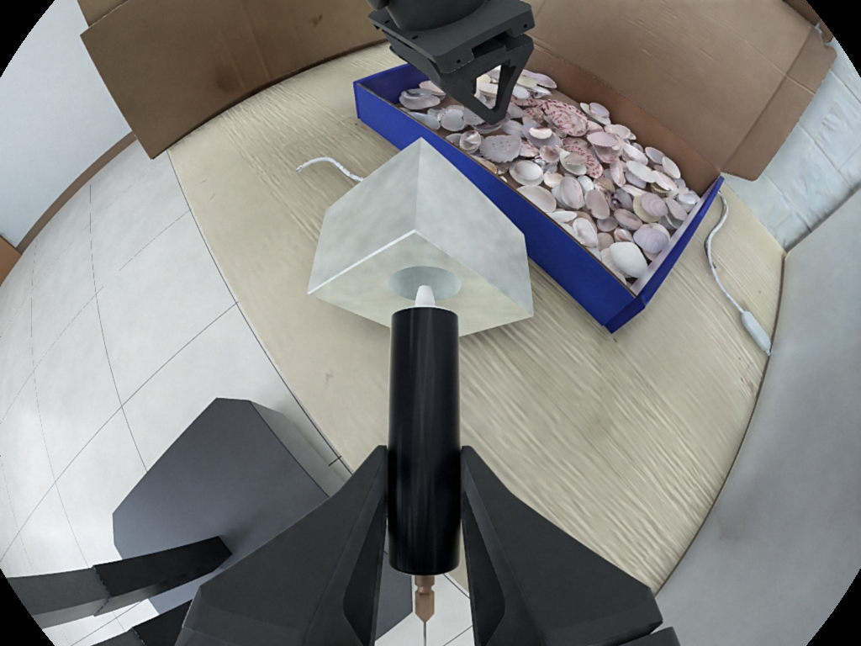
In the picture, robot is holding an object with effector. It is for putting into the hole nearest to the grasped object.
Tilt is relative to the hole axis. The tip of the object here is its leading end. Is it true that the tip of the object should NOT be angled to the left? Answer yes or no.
yes
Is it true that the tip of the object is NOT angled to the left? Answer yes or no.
no
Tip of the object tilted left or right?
Left
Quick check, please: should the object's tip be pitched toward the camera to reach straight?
No
